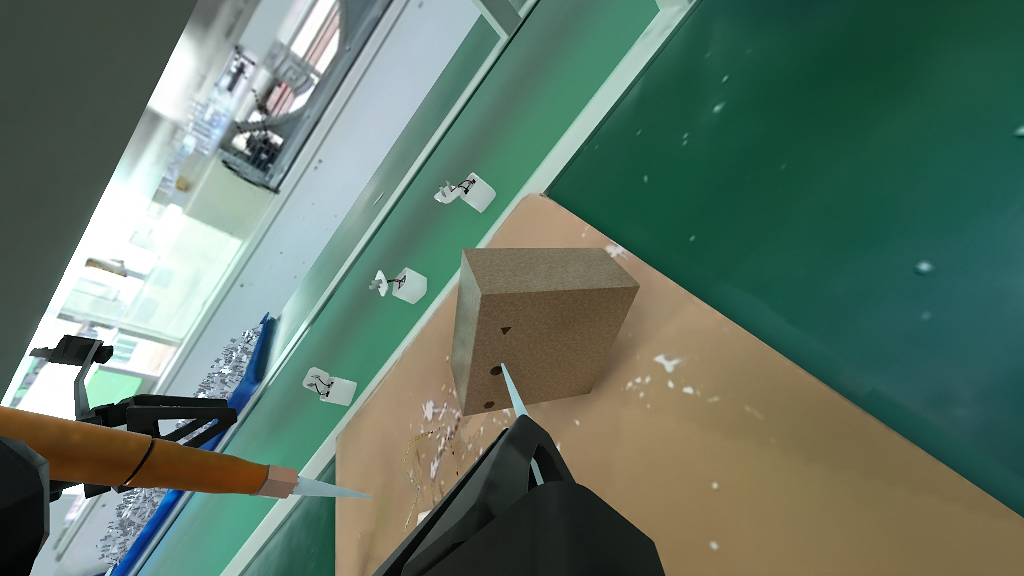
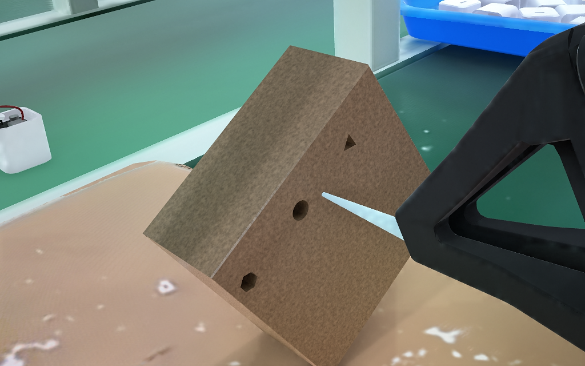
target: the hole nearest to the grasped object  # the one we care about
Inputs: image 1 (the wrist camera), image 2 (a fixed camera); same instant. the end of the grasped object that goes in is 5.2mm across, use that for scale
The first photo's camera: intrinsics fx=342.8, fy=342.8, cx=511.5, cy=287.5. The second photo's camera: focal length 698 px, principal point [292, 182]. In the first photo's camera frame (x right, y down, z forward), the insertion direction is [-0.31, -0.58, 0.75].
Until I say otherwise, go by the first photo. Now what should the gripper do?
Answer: Move the grasped object 3.7 mm left and 7.1 mm farther from the camera. Then guide it straight in.
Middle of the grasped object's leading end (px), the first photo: [502, 364]
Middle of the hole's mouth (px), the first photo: [496, 370]
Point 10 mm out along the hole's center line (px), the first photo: [502, 387]
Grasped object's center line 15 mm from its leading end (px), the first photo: [512, 389]
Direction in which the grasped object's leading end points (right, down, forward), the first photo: [-0.31, -0.58, 0.75]
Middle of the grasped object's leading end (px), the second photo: [323, 194]
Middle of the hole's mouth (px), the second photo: [300, 210]
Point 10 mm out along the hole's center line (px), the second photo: [323, 221]
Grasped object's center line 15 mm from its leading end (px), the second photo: [359, 210]
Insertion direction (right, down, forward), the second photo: [-0.67, -0.30, 0.68]
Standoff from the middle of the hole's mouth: 3.0 mm
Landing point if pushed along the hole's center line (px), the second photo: [316, 191]
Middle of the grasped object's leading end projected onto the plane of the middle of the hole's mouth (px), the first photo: [500, 359]

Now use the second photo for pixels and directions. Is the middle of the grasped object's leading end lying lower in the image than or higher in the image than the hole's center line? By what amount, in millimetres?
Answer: 7.4 mm higher
